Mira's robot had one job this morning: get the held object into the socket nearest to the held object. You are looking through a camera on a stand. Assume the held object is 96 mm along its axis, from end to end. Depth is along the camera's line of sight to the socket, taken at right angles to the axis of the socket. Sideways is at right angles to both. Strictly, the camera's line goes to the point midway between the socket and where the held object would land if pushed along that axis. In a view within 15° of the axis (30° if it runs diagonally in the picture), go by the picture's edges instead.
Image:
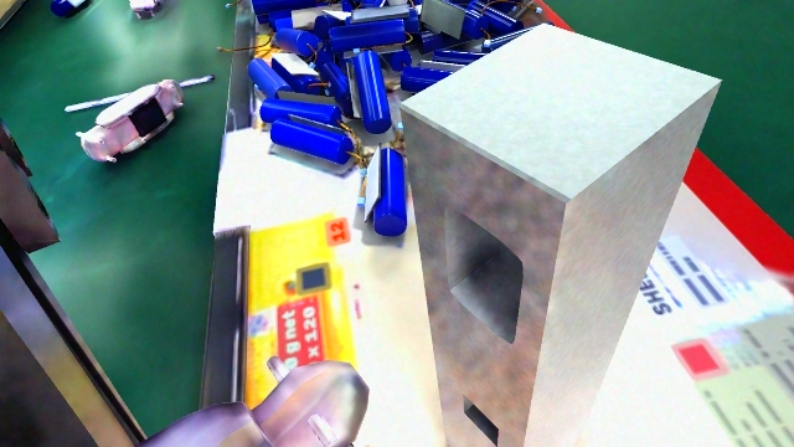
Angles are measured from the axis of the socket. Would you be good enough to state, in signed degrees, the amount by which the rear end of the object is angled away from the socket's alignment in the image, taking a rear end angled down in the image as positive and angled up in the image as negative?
+4°
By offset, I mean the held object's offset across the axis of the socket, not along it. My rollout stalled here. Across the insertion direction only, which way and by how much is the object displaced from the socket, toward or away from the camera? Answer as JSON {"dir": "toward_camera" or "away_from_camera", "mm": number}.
{"dir": "away_from_camera", "mm": 6.3}
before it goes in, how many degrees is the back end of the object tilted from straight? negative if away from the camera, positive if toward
-6°
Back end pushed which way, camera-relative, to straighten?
Toward the camera.
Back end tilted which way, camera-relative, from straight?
Away from the camera.
